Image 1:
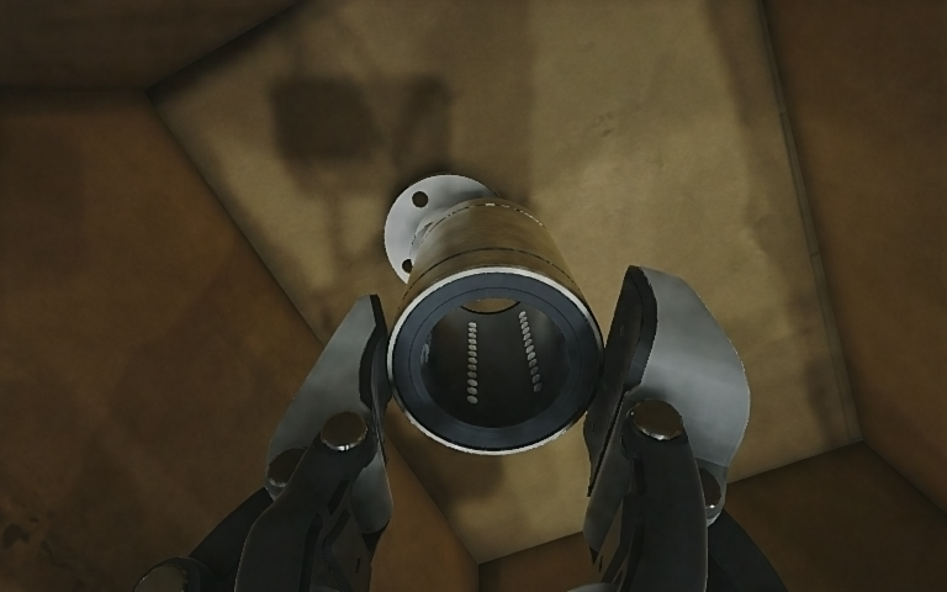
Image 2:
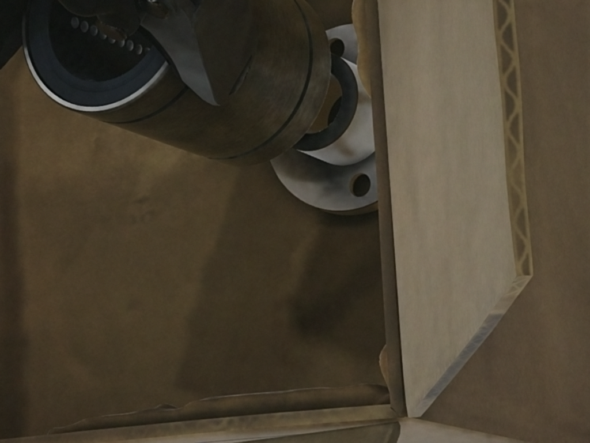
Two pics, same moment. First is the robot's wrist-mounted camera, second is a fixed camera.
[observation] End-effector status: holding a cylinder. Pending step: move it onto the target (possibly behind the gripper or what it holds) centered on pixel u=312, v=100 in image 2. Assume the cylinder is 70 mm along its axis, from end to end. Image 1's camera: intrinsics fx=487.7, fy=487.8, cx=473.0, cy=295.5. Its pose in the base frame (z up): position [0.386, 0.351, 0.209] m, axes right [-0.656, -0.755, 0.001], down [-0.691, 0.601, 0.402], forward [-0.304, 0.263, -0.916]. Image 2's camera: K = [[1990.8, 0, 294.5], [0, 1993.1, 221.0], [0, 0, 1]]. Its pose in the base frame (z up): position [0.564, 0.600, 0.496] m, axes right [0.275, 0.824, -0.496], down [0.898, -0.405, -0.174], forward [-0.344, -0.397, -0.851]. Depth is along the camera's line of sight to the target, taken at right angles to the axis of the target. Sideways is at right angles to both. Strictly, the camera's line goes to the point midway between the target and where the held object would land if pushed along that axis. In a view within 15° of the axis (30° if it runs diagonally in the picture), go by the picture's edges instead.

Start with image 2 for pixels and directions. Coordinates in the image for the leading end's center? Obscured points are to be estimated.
(250, 75)
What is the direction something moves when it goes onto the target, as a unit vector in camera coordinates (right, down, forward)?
[0.50, 0.17, 0.85]
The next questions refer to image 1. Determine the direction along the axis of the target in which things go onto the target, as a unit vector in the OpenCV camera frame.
[0.00, -0.40, 0.92]
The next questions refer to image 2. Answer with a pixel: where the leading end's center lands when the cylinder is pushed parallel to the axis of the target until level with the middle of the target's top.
(269, 84)
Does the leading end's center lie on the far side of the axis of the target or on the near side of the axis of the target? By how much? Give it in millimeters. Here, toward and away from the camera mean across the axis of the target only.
15.1 mm to the far side
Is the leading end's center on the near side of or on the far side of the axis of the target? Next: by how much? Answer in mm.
15.1 mm to the far side
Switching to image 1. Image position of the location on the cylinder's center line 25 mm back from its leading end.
(489, 293)
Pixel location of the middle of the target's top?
(447, 256)
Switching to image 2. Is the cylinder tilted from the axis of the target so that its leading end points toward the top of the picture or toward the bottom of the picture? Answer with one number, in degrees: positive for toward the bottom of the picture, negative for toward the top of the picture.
-1
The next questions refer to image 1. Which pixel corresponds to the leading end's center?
(487, 267)
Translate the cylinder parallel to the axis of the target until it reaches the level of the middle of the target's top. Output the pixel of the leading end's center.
(486, 258)
